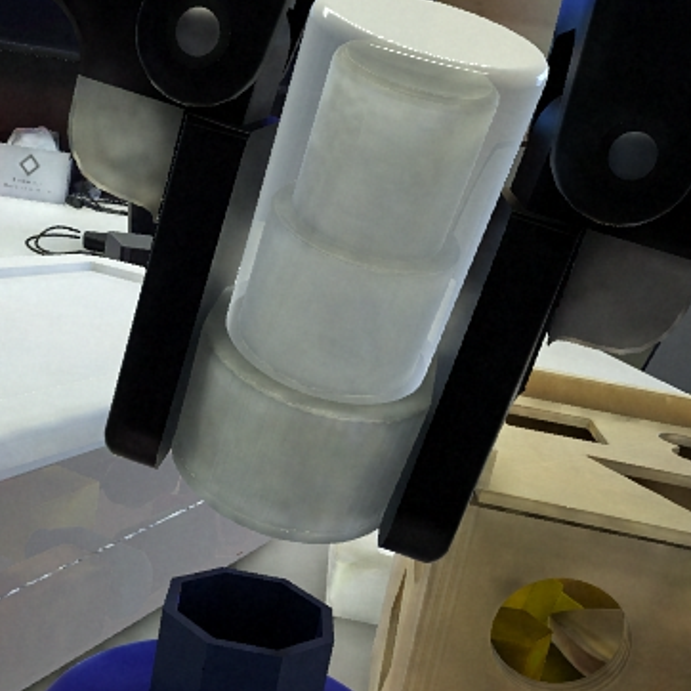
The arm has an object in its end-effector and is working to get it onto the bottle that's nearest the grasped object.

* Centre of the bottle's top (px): (249, 608)
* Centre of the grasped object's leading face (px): (285, 460)
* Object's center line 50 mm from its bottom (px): (429, 38)
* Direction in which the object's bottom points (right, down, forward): [-0.21, 0.78, 0.59]
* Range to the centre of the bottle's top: 12.5 cm
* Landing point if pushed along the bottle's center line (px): (258, 605)
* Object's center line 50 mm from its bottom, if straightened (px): (368, 13)
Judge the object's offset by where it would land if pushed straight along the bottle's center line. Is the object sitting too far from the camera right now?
Yes
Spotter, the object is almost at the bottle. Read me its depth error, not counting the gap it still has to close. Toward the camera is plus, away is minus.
-1.3 mm
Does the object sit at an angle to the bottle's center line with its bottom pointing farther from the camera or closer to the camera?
Farther
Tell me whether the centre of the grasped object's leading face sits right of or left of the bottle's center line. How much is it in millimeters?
Right, 1.0 mm
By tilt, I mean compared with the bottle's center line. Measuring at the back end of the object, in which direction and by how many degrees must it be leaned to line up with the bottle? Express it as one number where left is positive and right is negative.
+6°
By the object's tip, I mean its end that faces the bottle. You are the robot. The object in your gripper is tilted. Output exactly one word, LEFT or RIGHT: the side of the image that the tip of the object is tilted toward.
LEFT
